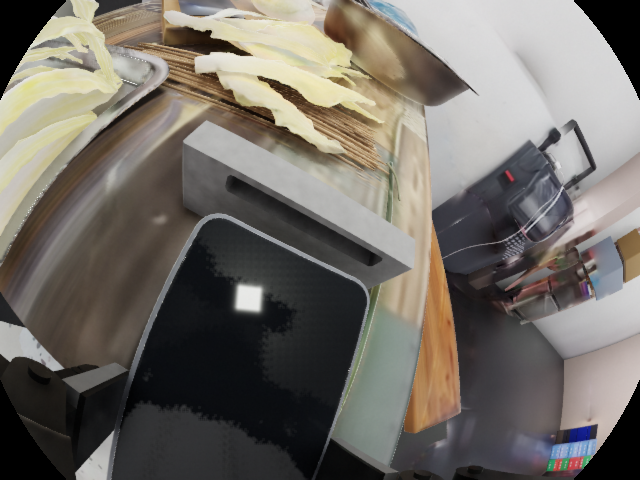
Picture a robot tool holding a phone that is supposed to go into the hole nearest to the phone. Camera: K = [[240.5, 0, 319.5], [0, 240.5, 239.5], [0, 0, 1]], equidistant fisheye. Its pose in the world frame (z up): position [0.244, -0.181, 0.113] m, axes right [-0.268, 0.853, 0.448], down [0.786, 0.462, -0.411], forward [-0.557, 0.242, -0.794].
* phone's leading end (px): [294, 251]
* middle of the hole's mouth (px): [305, 224]
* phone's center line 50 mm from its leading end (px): [243, 384]
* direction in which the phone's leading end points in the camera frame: [0.29, -0.83, 0.47]
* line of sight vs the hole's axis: 54 degrees
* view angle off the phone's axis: 67 degrees
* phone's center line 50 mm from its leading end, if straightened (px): [243, 386]
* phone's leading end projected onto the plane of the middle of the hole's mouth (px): [305, 224]
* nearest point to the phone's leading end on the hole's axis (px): [295, 251]
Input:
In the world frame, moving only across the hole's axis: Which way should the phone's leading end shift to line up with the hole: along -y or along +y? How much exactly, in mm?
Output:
0 mm
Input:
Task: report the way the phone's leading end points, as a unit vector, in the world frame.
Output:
[-0.99, -0.02, 0.10]
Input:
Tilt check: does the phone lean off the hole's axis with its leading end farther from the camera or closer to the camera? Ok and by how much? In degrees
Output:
closer, 6 degrees
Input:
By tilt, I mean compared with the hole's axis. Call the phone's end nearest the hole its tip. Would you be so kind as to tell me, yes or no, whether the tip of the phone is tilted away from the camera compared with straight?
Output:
No
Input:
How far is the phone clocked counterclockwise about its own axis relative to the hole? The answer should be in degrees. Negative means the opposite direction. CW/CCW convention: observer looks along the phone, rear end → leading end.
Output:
0
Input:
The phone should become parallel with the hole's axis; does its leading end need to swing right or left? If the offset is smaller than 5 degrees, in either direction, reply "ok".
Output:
ok
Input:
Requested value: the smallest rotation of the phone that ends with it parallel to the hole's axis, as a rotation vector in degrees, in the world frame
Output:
[0, -6, -1]
